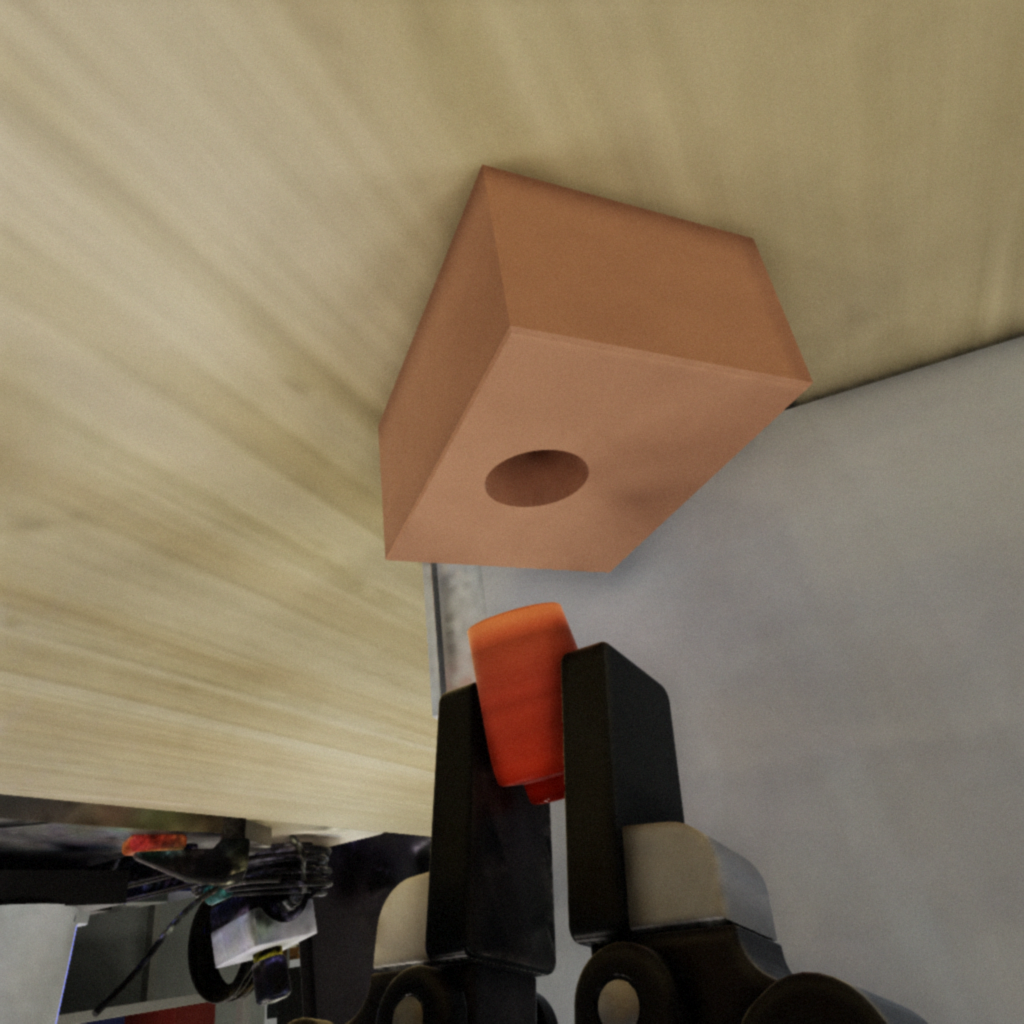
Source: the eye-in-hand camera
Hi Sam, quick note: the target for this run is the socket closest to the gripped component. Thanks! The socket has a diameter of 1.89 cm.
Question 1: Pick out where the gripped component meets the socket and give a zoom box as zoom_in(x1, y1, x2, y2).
zoom_in(150, 380, 640, 870)
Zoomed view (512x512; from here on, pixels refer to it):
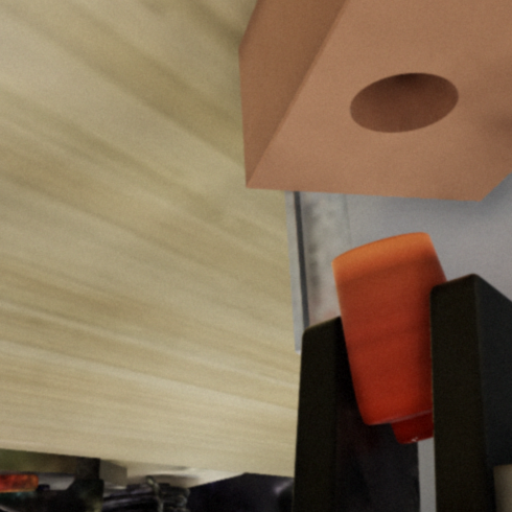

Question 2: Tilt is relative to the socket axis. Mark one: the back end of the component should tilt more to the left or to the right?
left

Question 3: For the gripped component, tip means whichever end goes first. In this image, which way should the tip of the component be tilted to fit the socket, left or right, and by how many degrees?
Right, 7 degrees

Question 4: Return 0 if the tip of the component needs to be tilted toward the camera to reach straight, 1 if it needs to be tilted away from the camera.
1

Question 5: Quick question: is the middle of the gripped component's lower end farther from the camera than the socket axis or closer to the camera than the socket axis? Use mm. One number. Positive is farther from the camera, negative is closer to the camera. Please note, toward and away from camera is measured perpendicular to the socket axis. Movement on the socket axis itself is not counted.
-2.3

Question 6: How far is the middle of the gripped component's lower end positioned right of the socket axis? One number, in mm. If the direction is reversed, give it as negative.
-7.5

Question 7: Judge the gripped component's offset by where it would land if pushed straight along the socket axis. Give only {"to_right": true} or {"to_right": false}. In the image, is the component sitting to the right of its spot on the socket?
{"to_right": false}

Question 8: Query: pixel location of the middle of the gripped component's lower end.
(380, 247)

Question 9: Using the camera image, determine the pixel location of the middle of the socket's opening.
(404, 104)

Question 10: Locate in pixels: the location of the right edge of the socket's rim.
(458, 95)

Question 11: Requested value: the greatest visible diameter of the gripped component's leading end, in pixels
103 px

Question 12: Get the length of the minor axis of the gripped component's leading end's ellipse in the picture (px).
16 px

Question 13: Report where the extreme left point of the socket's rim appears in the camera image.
(349, 113)

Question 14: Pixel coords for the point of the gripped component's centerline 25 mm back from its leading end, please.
(427, 412)

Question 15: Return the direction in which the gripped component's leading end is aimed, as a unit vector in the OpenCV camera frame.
[-0.27, -0.92, 0.28]

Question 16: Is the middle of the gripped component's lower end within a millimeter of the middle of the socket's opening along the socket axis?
No

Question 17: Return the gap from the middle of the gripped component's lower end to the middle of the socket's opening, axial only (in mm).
26.2 mm

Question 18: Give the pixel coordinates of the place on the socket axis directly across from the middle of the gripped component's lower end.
(428, 245)

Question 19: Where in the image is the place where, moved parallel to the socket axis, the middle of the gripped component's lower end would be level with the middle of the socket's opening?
(359, 104)
